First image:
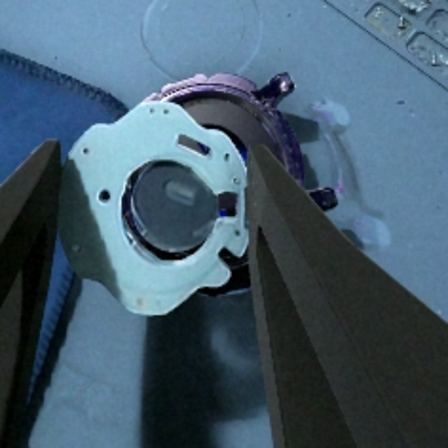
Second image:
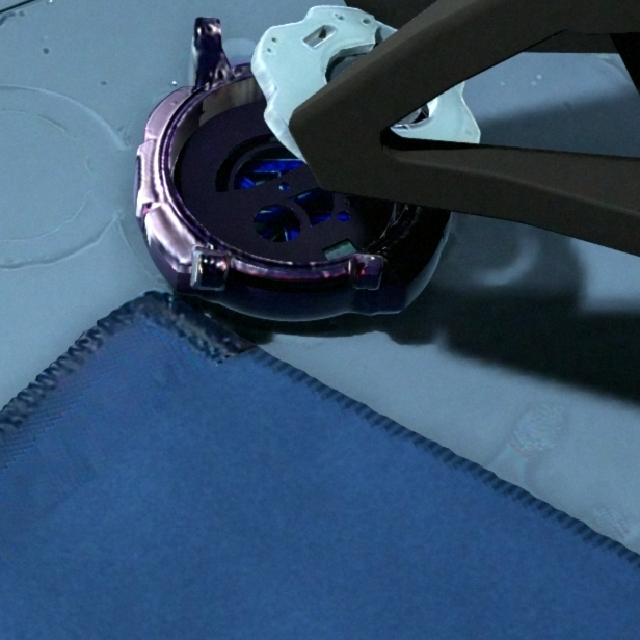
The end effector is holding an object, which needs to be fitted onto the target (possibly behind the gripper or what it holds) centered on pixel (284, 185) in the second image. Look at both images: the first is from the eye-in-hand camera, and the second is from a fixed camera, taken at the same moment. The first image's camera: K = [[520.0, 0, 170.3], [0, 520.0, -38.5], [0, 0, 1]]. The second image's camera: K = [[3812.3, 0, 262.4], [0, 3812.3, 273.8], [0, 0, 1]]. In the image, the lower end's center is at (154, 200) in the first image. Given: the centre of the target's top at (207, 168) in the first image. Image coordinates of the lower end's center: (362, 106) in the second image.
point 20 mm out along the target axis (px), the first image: (197, 153)
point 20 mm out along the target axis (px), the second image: (295, 110)
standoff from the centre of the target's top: 33.2 mm
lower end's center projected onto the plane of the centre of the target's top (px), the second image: (340, 233)
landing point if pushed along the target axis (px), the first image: (180, 216)
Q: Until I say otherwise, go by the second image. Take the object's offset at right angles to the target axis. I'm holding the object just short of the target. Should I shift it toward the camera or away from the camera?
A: I should shift it away from the camera.
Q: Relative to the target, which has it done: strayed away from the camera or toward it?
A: toward
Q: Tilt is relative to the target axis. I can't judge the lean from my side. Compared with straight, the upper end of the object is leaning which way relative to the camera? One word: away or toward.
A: away
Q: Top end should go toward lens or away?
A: toward
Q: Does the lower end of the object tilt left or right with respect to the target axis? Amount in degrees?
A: left, 15°
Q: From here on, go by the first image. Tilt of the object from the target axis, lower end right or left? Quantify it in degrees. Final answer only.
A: left, 9°
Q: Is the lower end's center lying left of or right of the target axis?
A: left
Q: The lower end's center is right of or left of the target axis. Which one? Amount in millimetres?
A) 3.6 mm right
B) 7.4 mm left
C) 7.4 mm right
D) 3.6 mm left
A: B
